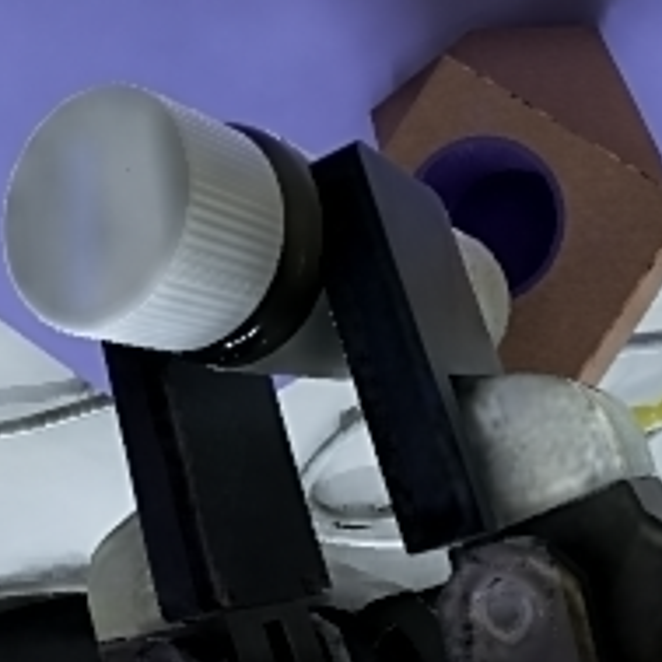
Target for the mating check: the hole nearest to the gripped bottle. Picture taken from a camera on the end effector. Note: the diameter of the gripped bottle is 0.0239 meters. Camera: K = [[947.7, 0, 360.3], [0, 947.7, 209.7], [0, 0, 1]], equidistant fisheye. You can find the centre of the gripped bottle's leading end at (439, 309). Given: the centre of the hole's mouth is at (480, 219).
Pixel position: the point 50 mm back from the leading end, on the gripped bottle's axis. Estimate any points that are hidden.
(265, 258)
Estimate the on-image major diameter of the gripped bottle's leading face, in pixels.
154 px
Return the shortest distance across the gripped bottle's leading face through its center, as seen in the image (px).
141 px
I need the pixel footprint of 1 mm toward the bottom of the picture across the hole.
5.6
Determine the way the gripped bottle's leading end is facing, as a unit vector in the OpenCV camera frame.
[0.44, 0.20, 0.88]
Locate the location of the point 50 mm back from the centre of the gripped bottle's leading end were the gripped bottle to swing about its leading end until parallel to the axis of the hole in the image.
(298, 295)
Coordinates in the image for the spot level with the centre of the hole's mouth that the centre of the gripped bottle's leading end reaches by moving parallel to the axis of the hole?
(478, 312)
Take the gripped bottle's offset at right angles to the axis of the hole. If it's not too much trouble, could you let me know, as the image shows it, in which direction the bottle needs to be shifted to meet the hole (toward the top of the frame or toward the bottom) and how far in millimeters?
Toward the top of the frame, 16.4 mm
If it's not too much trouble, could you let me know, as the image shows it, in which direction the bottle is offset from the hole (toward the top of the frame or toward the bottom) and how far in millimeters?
Toward the bottom of the frame, 16.4 mm
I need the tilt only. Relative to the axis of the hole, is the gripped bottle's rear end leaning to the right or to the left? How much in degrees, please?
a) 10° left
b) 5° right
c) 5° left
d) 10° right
c
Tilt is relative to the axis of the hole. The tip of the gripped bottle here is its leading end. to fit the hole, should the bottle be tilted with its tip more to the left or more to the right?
left
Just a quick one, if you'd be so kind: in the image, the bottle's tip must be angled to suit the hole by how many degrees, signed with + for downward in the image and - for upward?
-5°
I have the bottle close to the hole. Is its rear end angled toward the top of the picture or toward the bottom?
Top
